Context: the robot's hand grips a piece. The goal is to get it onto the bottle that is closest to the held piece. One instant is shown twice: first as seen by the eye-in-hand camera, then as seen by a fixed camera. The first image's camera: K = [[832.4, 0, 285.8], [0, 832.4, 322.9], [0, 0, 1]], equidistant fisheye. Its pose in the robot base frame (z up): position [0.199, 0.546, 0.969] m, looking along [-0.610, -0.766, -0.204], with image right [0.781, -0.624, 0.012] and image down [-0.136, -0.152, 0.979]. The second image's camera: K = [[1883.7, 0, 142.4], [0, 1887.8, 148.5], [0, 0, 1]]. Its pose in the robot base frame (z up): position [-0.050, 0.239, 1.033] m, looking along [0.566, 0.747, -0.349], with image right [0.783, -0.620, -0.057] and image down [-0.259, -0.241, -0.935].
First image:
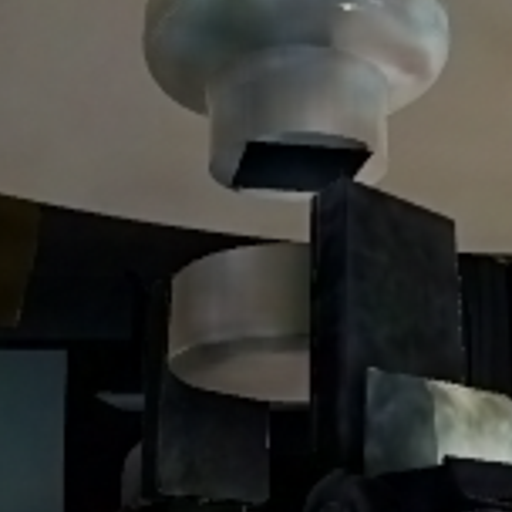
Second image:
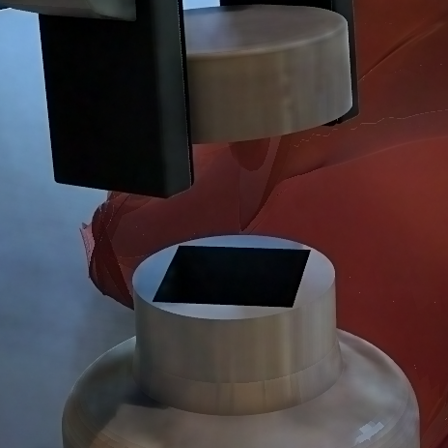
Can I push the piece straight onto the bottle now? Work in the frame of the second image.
No. Swing the piece's back end 6° closer to the camera, pivoting on its leading end. Move the piece 7 mm closer to the camera. Then push it straight on.
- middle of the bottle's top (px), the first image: (298, 169)
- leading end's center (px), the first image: (298, 293)
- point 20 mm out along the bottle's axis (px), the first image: (300, 281)
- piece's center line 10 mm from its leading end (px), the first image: (297, 355)
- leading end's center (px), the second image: (222, 111)
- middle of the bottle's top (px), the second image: (233, 275)
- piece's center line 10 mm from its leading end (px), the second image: (217, 46)
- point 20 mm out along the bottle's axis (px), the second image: (227, 152)
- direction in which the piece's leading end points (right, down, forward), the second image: [0.09, 0.97, 0.24]
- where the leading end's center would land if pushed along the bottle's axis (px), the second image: (228, 255)
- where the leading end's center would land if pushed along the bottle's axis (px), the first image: (296, 152)

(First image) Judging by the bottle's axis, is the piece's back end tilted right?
no

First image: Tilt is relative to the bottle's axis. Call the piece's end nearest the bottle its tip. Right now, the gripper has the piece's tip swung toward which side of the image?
Right
